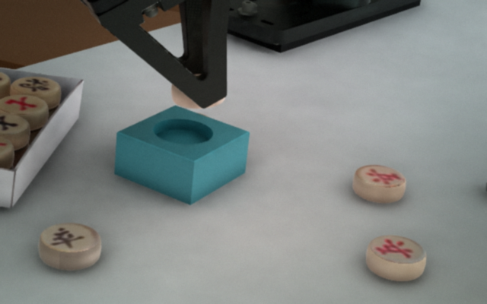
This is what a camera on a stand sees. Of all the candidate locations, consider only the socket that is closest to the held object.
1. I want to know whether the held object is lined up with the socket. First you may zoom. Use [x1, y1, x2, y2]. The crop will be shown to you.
[120, 50, 280, 210]
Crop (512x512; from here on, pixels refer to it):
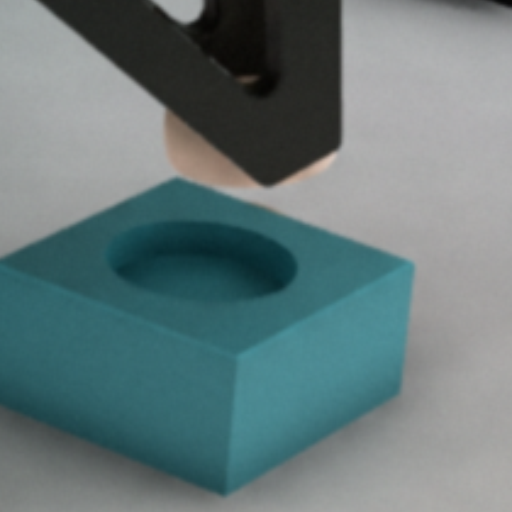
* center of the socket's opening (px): [201, 260]

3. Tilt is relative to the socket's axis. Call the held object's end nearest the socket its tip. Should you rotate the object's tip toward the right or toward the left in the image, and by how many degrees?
Toward the left, 6°
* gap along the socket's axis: 16.5 mm
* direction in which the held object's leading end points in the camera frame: [0.01, 0.92, 0.39]

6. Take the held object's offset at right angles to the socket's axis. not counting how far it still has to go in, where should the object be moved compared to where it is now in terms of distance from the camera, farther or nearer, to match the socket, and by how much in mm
nearer, 1.9 mm

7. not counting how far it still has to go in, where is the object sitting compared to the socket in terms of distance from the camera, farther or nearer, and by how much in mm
farther, 1.9 mm
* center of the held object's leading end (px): [251, 161]
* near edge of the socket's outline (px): [197, 300]
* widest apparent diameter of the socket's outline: 194 px
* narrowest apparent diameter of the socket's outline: 80 px

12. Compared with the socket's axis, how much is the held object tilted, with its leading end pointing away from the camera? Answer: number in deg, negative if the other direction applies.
-2

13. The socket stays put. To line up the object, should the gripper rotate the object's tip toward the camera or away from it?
Rotate the tip 2° away from the camera.
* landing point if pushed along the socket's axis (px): [242, 259]
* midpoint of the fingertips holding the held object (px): [271, 132]

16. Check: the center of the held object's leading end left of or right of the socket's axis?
right

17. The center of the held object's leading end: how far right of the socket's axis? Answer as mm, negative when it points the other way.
6.4
